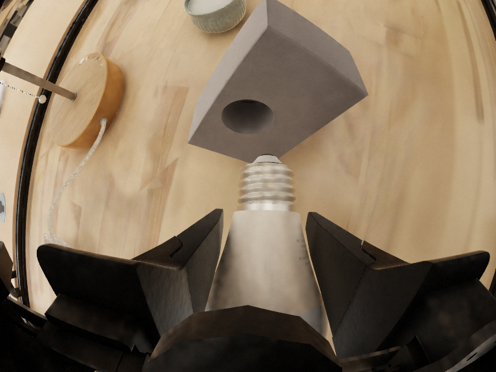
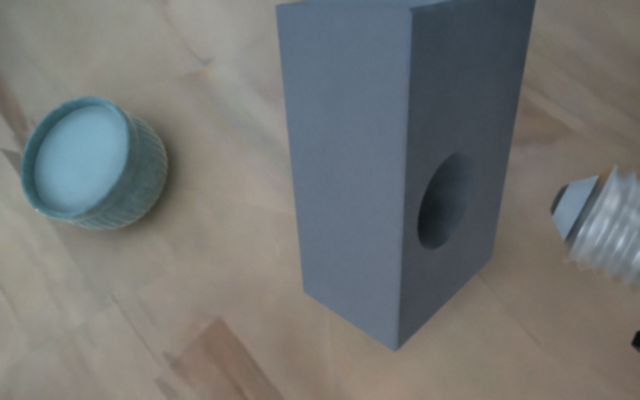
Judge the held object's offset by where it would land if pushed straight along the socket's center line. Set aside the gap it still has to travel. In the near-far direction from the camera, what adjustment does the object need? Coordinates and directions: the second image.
Move it nearer the camera.
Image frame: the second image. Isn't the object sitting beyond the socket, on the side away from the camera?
Yes
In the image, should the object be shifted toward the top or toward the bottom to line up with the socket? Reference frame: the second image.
Toward the bottom
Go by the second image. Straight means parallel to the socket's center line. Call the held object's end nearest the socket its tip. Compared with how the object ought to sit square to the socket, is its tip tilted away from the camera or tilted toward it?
Toward it
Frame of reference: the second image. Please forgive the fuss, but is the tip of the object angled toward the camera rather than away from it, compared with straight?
Yes
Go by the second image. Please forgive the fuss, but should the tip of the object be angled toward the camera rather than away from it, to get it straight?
No
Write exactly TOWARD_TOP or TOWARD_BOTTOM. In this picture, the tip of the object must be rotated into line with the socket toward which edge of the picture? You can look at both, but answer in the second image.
TOWARD_BOTTOM
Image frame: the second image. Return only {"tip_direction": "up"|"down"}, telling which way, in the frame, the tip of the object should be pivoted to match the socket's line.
{"tip_direction": "down"}
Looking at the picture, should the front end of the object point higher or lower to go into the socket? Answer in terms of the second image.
lower
